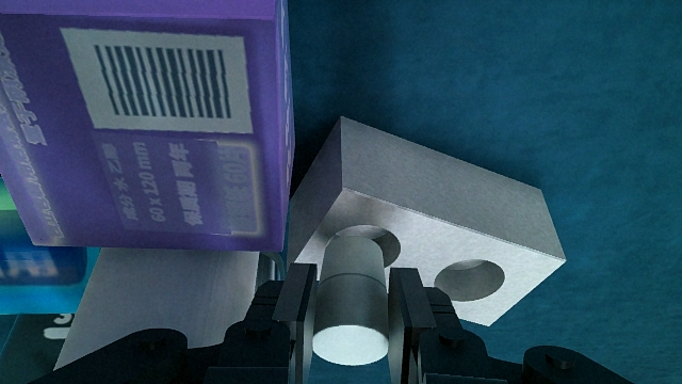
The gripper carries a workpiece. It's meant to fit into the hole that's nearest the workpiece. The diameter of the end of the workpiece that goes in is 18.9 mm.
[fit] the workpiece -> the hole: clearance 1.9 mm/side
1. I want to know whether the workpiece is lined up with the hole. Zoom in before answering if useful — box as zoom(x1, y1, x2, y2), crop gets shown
zoom(290, 160, 510, 380)
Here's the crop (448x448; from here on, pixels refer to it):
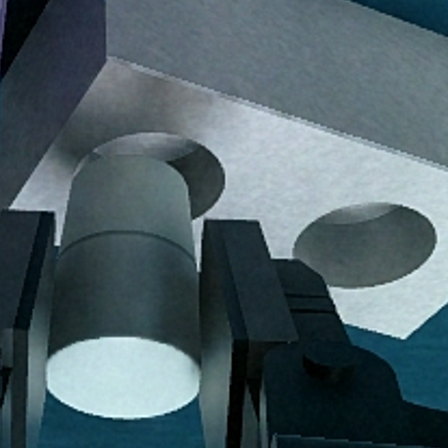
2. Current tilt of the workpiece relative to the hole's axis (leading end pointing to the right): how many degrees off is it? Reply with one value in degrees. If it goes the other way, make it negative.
3
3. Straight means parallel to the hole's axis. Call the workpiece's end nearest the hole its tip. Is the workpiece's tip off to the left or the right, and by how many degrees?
The right, 3°
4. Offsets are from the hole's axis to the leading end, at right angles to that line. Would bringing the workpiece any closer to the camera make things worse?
Yes
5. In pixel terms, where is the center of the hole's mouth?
x=148, y=183
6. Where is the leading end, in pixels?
x=129, y=190
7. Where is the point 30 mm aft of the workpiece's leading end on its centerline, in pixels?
x=122, y=380
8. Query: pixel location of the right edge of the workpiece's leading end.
x=188, y=190
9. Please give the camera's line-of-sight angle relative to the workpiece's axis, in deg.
52°
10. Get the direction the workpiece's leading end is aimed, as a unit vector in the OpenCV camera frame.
[0.04, -0.72, 0.69]
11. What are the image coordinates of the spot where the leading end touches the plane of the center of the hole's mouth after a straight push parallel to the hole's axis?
x=128, y=161
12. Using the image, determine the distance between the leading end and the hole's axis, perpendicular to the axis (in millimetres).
6.1 mm
